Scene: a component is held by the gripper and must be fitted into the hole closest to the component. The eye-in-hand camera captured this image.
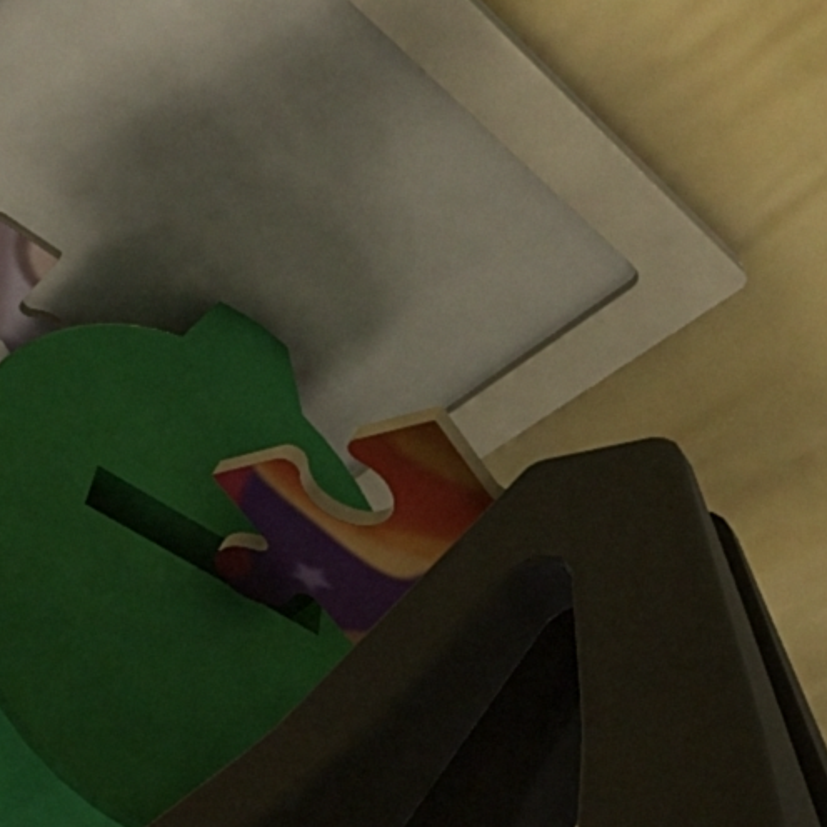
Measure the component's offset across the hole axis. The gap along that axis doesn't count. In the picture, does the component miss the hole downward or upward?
It misses downward in the picture.
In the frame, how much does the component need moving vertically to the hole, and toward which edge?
3 mm, toward the top edge
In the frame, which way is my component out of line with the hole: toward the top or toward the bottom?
bottom
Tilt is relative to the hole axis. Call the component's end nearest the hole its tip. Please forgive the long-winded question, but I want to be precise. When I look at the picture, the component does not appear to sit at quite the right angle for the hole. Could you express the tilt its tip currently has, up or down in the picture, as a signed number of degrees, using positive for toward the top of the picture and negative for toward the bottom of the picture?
+19°
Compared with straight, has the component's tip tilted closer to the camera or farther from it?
Farther from the camera.
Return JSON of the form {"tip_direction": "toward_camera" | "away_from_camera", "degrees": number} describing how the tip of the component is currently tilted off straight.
{"tip_direction": "away_from_camera", "degrees": 7}
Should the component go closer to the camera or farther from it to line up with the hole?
Farther
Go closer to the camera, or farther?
Farther.
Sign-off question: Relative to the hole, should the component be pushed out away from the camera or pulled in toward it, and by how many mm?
Out away from the camera, 1 mm
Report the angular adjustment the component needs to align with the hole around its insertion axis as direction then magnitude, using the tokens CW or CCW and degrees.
CCW 11
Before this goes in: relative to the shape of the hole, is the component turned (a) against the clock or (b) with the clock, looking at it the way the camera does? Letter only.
b
